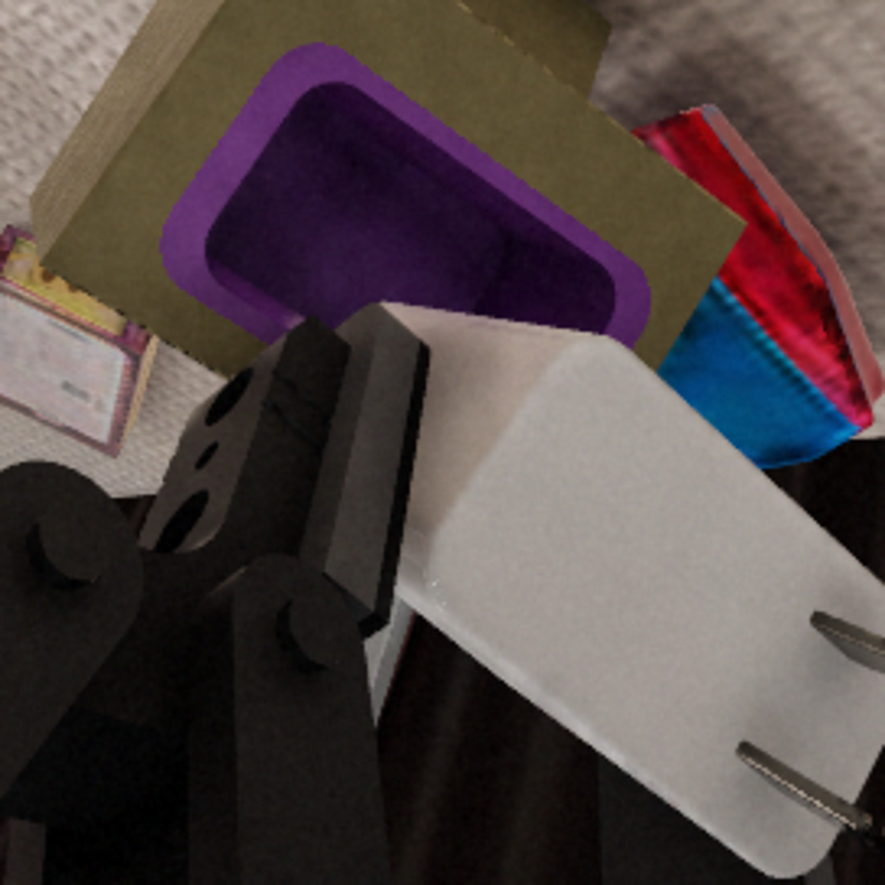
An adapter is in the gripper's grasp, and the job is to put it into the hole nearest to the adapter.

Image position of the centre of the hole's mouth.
[421, 275]
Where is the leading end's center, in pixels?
[454, 495]
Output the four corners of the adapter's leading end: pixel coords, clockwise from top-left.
[376, 282], [646, 521], [532, 704], [236, 465]
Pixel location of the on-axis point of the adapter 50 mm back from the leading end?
[703, 614]
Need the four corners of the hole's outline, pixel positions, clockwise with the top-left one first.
[322, 62], [632, 286], [513, 474], [184, 263]
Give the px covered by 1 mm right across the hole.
7.8
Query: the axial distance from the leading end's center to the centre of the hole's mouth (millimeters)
6 mm
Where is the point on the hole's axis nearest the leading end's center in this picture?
[436, 284]
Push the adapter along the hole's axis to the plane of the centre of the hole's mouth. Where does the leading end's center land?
[439, 479]
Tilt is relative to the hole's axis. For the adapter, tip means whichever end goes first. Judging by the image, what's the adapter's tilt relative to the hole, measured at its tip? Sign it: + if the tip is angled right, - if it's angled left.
-5°
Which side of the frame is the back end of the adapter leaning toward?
Right
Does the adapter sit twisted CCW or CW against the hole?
It sits twisted 7° CW.
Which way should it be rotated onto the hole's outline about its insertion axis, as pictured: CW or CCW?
CCW
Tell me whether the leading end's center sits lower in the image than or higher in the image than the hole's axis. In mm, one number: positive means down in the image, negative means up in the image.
26
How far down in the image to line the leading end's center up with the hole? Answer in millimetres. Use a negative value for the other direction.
-26
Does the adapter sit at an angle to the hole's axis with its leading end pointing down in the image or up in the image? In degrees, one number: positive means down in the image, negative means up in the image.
8
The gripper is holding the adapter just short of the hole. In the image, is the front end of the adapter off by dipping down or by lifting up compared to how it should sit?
down
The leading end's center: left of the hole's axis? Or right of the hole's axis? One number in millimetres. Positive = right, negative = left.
2
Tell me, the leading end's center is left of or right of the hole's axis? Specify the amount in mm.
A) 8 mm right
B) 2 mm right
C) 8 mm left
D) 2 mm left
B
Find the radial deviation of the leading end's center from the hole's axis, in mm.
26 mm
